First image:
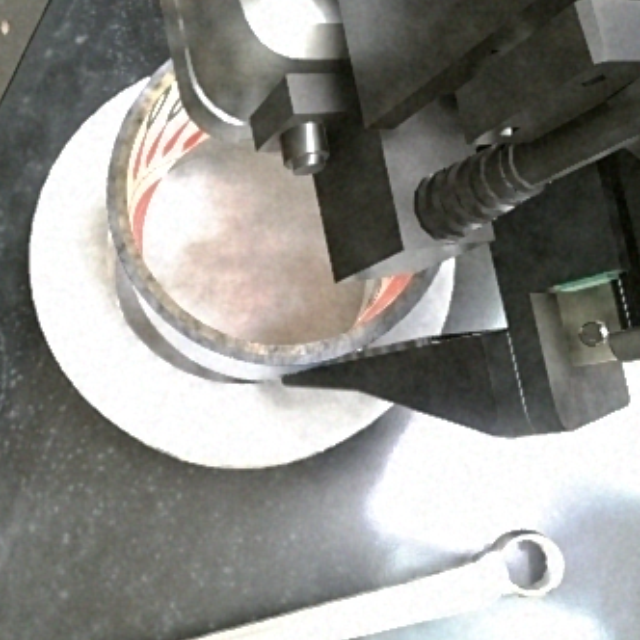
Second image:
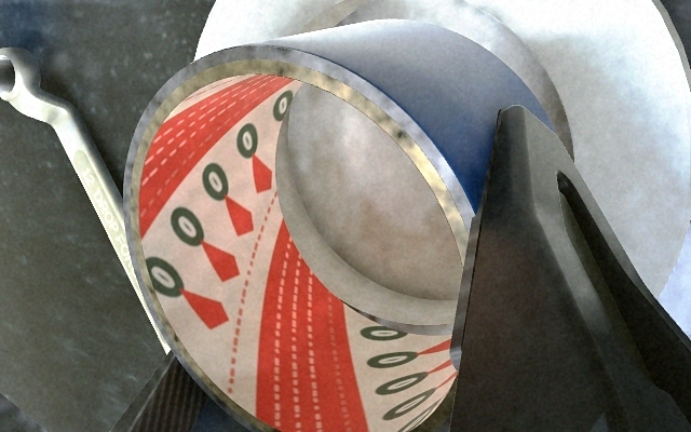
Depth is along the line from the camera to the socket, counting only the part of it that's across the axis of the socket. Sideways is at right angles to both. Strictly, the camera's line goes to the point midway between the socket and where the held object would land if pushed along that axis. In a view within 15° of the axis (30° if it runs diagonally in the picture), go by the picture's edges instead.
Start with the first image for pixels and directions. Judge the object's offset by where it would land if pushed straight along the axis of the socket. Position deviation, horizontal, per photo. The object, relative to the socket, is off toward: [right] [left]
Right
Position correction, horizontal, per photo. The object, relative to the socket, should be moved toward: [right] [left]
Left
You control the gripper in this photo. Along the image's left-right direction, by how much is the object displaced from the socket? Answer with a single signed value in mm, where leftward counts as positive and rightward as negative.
-7 mm
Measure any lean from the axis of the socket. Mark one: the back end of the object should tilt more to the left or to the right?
left
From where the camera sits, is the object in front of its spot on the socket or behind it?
behind
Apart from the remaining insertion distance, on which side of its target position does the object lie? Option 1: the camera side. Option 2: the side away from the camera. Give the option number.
2
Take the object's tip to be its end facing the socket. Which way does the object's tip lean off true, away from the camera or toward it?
Away
